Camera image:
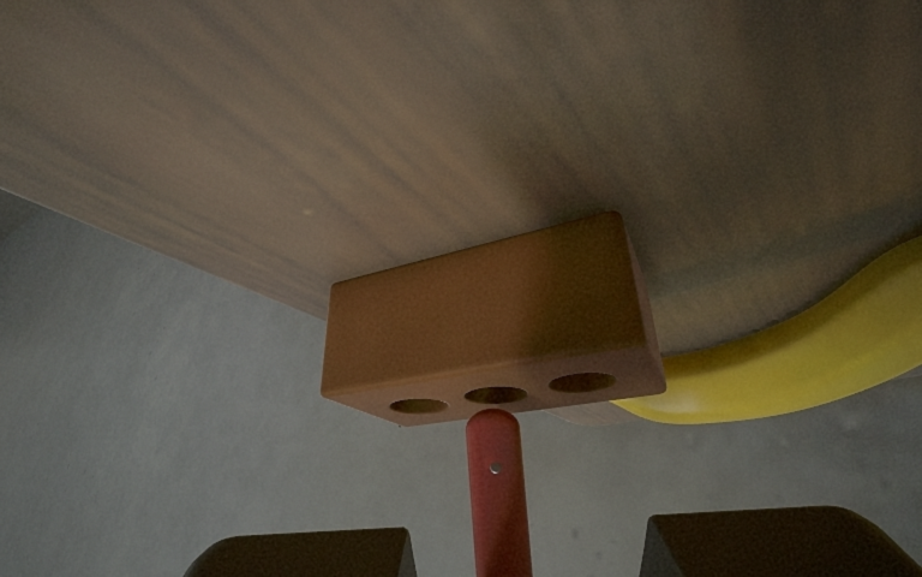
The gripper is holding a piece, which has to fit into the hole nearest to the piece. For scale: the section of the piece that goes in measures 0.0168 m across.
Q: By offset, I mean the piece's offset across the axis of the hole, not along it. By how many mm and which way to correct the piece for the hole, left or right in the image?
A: 1.7 mm right

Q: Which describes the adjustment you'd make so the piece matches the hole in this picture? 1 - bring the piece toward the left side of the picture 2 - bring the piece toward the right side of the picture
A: 2
